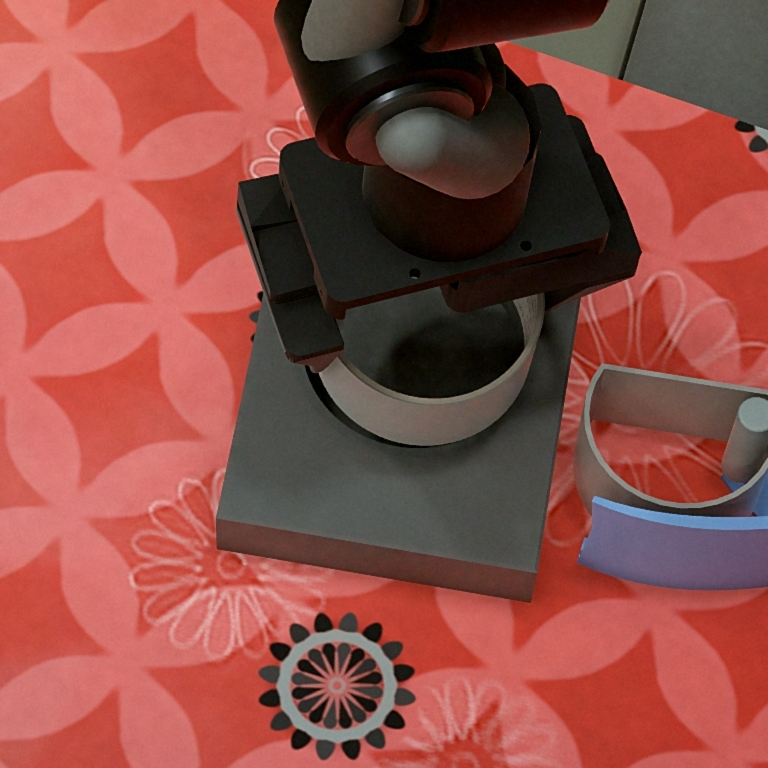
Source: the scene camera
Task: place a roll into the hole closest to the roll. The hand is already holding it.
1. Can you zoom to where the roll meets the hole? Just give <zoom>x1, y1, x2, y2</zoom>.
<zoom>160, 140, 610, 590</zoom>
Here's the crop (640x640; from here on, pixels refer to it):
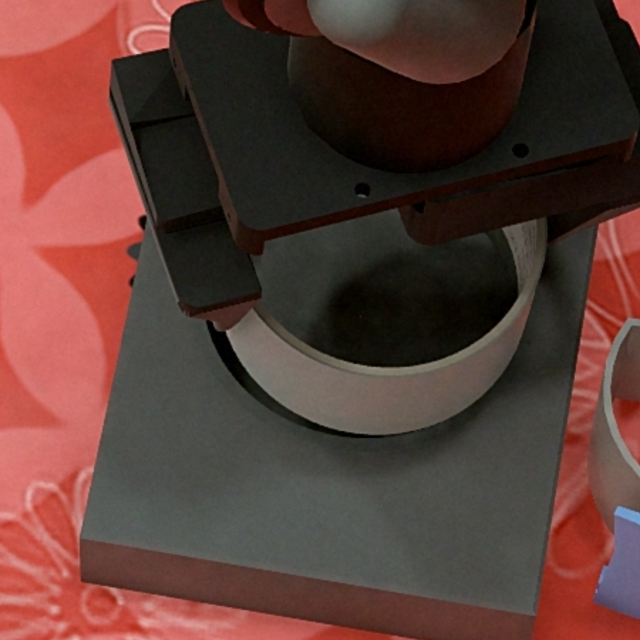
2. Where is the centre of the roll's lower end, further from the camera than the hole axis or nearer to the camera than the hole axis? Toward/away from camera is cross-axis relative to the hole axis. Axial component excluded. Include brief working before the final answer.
Leading end at [373, 286], hole at [363, 292]
Gap along the axis ≈ 15.8 mm
Pushed straight in, it lands at [370, 313]
Its miss has a component of 19.9 px nearer to the camera
Scale that way ≈ 3.32 px/mm
Offset = 19.9 / 3.32 = 6.0 mm
=> Nearer
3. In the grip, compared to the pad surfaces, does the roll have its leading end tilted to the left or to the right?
Right
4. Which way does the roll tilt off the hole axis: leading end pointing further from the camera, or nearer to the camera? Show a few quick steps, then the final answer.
If it were straight, the roll would be seen about 27° from end-on
It's seen about 21° from end-on
Its upper end leans 27 - 21 = 6° nearer to the camera, so its leading end points further from the camera
=> Further
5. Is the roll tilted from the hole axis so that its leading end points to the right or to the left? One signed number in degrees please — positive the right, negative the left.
-2
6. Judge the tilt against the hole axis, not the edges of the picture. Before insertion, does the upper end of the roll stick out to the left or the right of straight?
right
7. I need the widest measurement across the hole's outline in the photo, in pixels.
321
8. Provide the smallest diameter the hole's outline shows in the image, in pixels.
284
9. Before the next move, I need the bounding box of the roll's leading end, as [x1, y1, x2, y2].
[218, 143, 527, 434]
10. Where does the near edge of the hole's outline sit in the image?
[347, 437]
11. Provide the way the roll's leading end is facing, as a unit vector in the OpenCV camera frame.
[-0.06, 0.34, 0.94]
